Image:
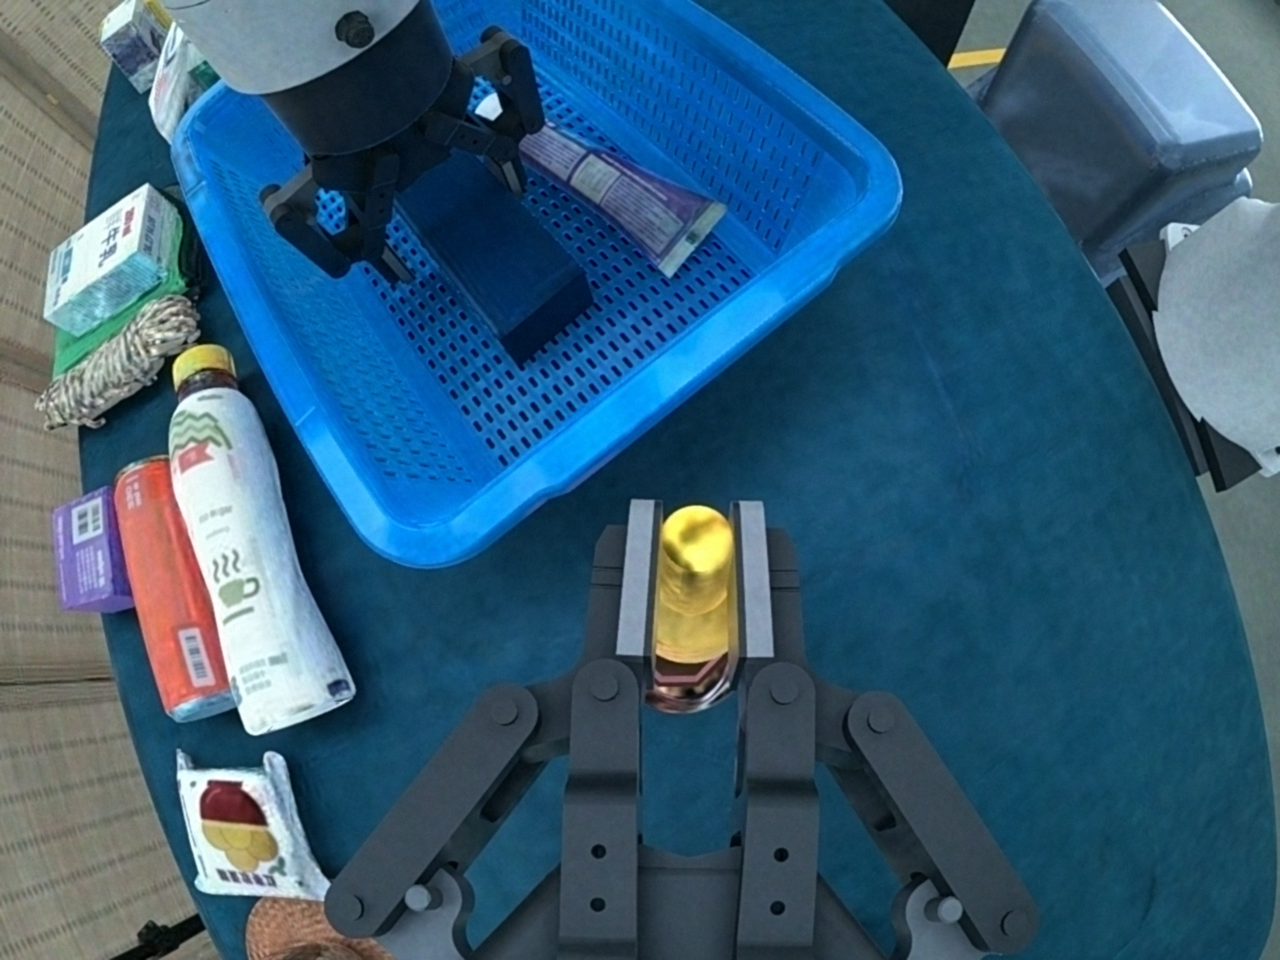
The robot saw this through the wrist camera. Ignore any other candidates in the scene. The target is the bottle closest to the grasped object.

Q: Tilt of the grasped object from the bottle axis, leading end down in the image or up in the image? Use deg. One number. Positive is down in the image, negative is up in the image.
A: 18
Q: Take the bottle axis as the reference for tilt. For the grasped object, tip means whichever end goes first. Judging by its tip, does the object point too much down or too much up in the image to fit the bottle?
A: down
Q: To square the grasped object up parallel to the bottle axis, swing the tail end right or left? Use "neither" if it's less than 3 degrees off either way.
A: neither
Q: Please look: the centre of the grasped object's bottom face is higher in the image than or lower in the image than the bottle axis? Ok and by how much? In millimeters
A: Higher, 10.8 mm
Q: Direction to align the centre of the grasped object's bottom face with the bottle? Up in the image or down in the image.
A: Down
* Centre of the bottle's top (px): (677,639)
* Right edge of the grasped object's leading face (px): (752,601)
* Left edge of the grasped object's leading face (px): (626,601)
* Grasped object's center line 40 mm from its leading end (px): (696,547)
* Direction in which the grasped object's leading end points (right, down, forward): [0.03, 0.48, 0.88]
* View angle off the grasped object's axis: 18 degrees
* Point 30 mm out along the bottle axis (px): (675,647)
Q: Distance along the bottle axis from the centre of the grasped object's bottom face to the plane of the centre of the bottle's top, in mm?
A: Can't tell exactly from nearly end-on: probably 2 to 21 mm. A look from the side would settle it.
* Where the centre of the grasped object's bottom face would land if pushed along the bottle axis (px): (689,601)
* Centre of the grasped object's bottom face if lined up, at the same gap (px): (677,641)
